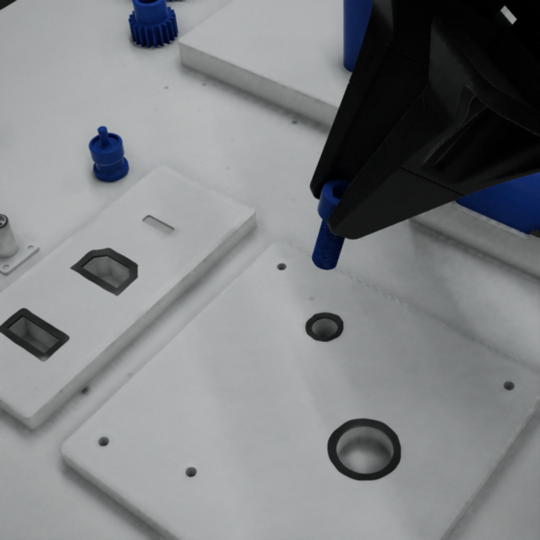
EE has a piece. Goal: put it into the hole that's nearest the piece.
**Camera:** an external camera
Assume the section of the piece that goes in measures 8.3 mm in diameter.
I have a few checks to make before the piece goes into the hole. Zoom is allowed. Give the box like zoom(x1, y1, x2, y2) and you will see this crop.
zoom(250, 200, 420, 370)
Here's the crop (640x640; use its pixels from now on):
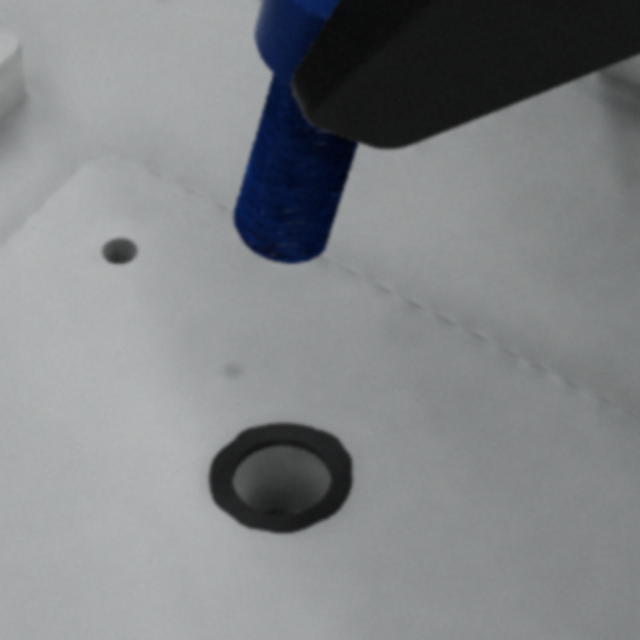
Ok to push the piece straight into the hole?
No. Swing the piece's top 12 deg left and 2 deg closer to the camera, pivoting on its lower end. Shift the piece 3 mm closer to the camera. Then slide it straight in.
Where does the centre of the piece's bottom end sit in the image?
(279, 229)
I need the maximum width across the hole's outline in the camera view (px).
99 px
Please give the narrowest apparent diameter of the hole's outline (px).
76 px
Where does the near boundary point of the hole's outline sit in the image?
(282, 515)
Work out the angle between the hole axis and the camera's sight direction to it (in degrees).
40 deg
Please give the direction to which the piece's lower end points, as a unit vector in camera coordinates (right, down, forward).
[-0.16, 0.70, 0.69]
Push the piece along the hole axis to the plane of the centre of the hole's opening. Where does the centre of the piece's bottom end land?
(286, 453)
